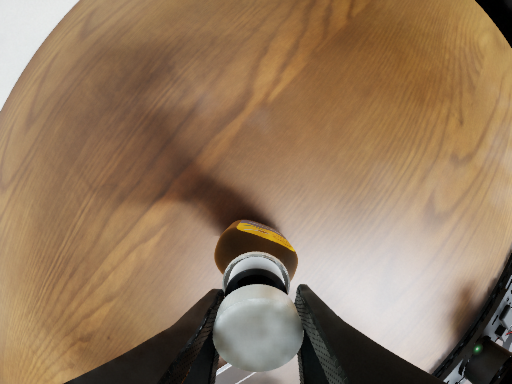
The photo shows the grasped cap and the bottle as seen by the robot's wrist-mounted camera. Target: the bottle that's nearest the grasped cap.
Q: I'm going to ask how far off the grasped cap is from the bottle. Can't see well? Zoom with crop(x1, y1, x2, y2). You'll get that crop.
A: crop(170, 230, 300, 360)
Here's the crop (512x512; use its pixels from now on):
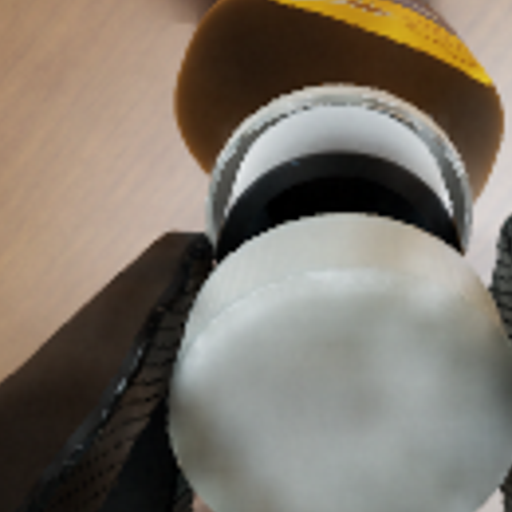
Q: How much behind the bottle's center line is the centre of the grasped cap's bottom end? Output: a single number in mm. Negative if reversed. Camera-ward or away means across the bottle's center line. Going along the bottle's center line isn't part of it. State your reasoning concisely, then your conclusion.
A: Leading end at x=344, y=360, bottle at x=338, y=267
Gap along the axis ≈ 6.5 mm
Pushed straight on, it lands at x=344, y=329
Its miss has a component of 61.7 px away from the viewer
Scale that way ≈ 8.59 px/mm
Offset = 61.7 / 8.59 = 7.2 mm
Final answer: 7.2
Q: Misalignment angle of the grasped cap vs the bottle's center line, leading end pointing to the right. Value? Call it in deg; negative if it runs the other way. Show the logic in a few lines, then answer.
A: Leading end at x=344, y=360
10 mm back along its center line: x=346, y=408
If it were straight, that would be at x=344, y=416
The difference has a component of 2.0 px to the right
At about 11.75 px/mm, that's 2.0 / 11.75 = 0.2 mm
Its back end leans asin(0.2 / 10) = 1° that way, so its leading end points to the left
Final answer: -1
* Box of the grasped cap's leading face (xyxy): [184, 212, 503, 487]
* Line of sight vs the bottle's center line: 25°
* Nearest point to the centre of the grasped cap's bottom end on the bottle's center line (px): x=338, y=295
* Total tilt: 5°
